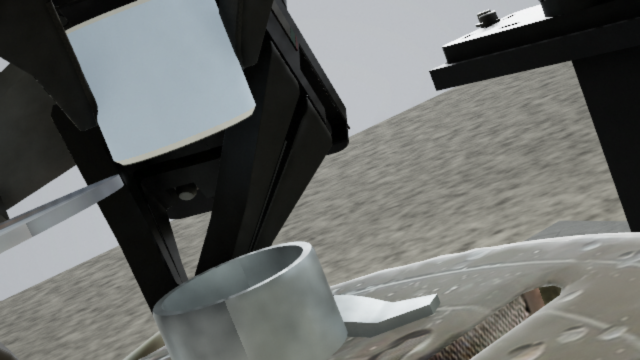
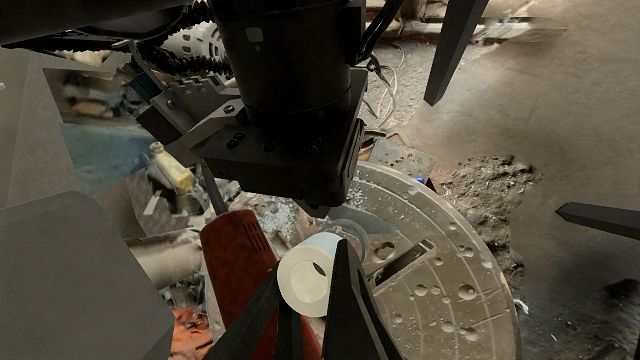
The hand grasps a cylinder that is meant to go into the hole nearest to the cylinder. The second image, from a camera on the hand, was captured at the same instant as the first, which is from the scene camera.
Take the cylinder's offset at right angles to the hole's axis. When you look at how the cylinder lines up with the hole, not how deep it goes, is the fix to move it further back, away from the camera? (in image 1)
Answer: No
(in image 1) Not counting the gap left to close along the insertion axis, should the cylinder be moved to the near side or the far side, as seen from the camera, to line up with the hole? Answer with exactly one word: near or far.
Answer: near
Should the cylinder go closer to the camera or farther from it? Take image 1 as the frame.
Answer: Closer
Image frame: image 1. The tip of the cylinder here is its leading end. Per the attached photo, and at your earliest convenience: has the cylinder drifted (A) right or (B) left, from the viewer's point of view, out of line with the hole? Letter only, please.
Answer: A
